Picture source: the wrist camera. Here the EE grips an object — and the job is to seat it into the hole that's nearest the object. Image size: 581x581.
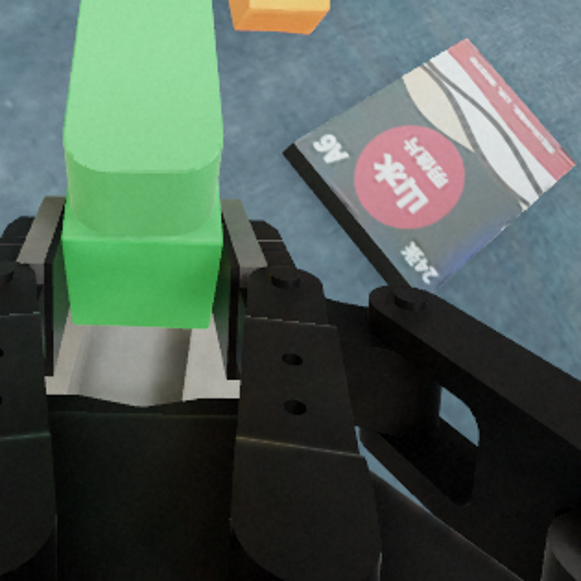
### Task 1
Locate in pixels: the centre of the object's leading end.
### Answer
(143, 212)
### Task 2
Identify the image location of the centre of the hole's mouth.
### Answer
(140, 319)
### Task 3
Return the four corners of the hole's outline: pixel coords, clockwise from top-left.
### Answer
(109, 232), (203, 247), (178, 430), (62, 406)
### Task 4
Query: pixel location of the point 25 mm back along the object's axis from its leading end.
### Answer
(145, 150)
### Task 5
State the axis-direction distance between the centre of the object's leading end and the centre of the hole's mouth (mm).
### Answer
72
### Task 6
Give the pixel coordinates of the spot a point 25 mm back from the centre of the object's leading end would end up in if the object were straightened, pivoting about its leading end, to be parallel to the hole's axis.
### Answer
(144, 143)
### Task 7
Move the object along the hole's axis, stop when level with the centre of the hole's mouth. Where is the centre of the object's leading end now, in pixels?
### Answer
(140, 355)
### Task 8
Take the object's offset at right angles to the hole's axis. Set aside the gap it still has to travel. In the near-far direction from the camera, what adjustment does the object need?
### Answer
Move it farther from the camera.
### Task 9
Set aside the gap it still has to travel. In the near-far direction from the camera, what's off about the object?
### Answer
It's too near the camera.
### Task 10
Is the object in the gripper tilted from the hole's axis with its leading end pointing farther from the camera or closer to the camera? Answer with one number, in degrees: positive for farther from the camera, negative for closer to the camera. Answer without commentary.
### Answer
5
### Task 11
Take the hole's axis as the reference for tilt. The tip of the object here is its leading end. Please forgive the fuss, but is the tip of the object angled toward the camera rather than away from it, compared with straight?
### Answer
No
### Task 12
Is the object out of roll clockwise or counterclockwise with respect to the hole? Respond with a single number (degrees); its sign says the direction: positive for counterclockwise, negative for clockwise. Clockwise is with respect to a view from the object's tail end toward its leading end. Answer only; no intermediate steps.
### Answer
9
